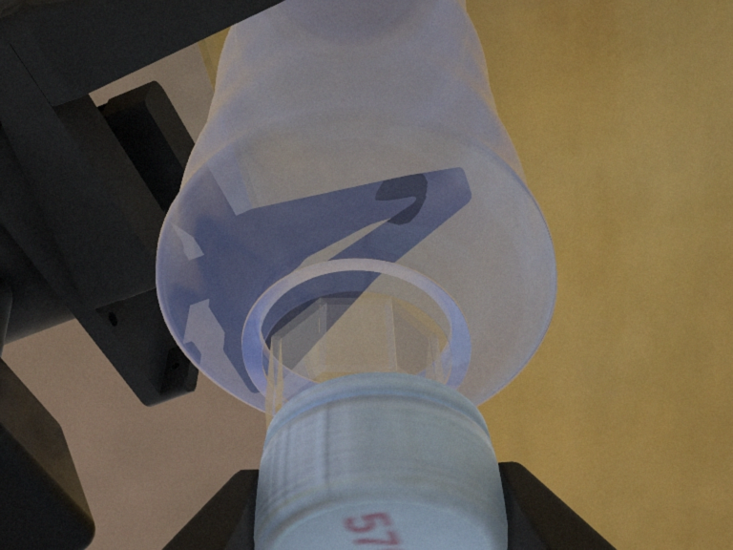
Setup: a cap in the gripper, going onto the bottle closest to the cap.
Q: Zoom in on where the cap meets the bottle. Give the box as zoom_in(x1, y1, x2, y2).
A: zoom_in(180, 130, 600, 550)
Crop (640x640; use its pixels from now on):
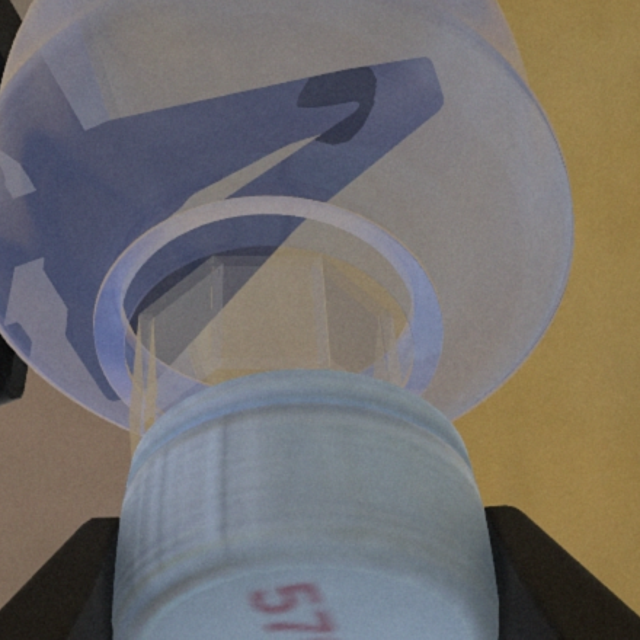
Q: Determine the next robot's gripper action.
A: Tilt the cap's back end 6 degrees closer to the camera, pivoting on its leading end. Move the cap 0.29 cm left. Then slide it straight on.
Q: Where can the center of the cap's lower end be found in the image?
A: (299, 478)
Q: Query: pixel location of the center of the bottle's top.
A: (268, 458)
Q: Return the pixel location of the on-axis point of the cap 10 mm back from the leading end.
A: (303, 570)
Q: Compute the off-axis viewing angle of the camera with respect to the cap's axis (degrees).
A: 53
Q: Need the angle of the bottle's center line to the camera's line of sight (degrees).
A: 47
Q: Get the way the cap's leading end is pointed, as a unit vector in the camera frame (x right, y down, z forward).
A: [-0.02, -0.67, 0.74]
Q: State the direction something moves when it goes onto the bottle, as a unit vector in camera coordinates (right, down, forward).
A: [-0.02, -0.59, 0.81]
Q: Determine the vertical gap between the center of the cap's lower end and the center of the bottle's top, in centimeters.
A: 0.19
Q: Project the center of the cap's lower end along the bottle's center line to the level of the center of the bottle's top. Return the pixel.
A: (298, 462)
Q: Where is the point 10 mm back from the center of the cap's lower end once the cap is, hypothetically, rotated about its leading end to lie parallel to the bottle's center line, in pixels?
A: (303, 564)
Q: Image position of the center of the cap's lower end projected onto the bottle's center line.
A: (268, 473)
